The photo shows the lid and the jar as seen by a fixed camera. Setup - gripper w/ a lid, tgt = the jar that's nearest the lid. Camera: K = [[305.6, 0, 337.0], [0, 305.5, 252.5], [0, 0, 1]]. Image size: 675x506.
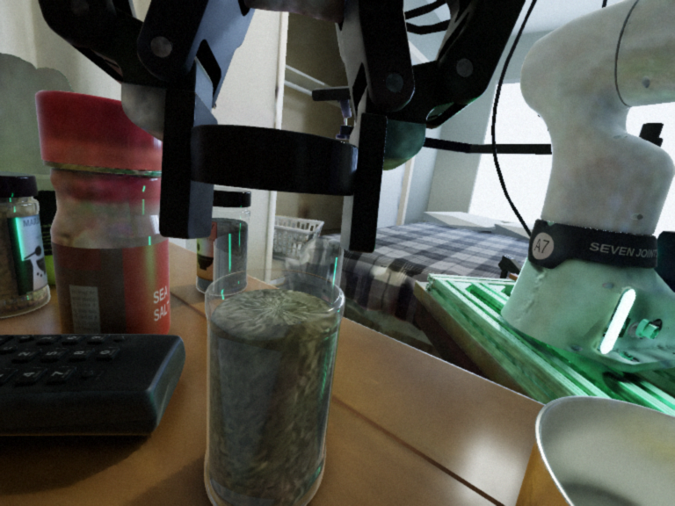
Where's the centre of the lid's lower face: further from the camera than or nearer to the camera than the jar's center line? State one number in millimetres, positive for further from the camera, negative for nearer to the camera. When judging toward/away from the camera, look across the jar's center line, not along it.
-4.1

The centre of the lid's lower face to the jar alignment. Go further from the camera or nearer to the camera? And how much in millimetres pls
4.1 mm further
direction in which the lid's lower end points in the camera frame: [-0.10, 0.97, 0.23]
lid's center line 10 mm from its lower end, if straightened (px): (279, 151)
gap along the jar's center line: 32.1 mm
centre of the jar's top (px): (278, 287)
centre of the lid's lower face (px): (277, 187)
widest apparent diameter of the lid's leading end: 164 px
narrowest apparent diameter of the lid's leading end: 6 px

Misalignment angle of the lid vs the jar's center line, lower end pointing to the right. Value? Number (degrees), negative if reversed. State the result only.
1
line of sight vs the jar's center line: 69°
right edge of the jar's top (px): (344, 289)
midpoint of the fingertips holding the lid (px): (272, 248)

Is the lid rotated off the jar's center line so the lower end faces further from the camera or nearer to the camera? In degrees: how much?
1° nearer
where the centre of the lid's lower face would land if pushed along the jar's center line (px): (270, 291)
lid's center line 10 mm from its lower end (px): (279, 151)
